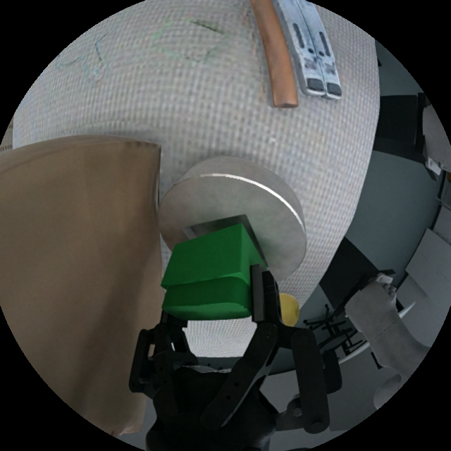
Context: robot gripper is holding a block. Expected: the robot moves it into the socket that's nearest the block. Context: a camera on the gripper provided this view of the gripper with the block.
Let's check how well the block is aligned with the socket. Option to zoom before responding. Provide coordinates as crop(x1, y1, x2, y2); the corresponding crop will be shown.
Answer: crop(110, 200, 280, 370)
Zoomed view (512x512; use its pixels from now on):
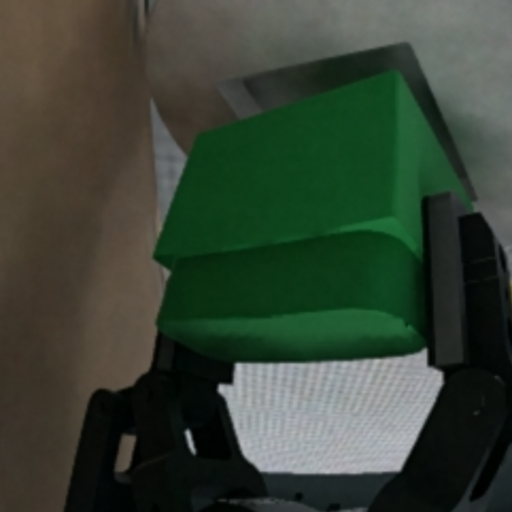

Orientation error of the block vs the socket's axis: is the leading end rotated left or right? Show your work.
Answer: Leading end at (341, 176)
50 mm back along its center line: (321, 340)
If it were straight, that would be at (282, 334)
The difference has a component of 38.0 px right
At about 4.25 px/mm, that's 38.0 / 4.25 = 8.9 mm
Its back end leans asin(8.9 / 50) = 10° that way, so its leading end points left
So: Left

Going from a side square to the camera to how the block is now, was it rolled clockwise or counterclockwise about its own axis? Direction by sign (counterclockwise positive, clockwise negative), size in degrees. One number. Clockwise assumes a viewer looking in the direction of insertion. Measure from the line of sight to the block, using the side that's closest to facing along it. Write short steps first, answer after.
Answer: Across its leading end, its midline runs from (255, 196) to (442, 150)
Square to the camera, that would run from (236, 162) to (445, 187)
So it's rolled about 32° counterclockwise
So: +32

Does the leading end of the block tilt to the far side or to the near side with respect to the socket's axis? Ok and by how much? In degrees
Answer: Far side, 4°
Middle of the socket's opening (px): (348, 145)
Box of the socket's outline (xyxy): [212, 40, 478, 209]
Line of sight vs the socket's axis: 52°
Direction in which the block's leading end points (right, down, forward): [0.08, -0.65, 0.75]
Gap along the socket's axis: 9.4 mm
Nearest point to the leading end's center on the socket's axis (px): (339, 169)
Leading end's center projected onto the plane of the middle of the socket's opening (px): (349, 152)
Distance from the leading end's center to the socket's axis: 3.3 mm
